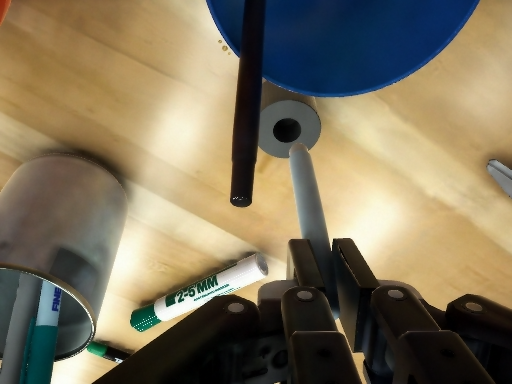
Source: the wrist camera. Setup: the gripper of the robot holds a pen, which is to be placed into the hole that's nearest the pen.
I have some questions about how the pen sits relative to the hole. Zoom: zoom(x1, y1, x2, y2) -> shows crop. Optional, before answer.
zoom(230, 90, 340, 200)
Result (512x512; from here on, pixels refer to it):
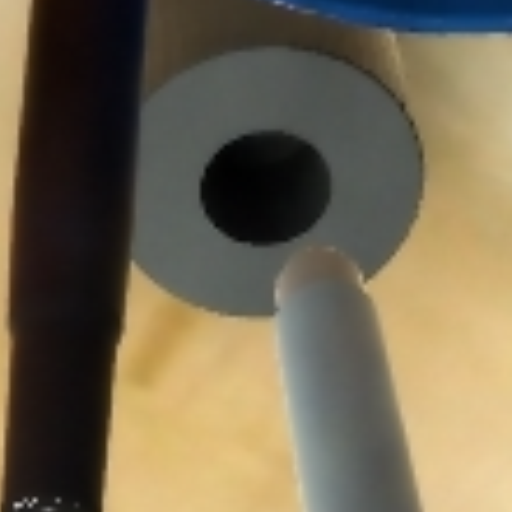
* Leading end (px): (311, 244)
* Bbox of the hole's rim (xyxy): [200, 131, 331, 245]
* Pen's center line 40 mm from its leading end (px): (356, 484)
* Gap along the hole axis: 15.7 mm
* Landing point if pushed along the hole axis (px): (299, 166)
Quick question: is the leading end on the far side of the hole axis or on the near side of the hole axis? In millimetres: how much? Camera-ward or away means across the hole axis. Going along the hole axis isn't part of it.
Near side, 2.2 mm
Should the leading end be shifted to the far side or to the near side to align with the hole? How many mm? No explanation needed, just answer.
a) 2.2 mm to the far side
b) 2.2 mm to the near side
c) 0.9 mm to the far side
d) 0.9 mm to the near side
a
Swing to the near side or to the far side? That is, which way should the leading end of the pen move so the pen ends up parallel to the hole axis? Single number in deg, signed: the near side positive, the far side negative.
0
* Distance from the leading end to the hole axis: 4.5 mm
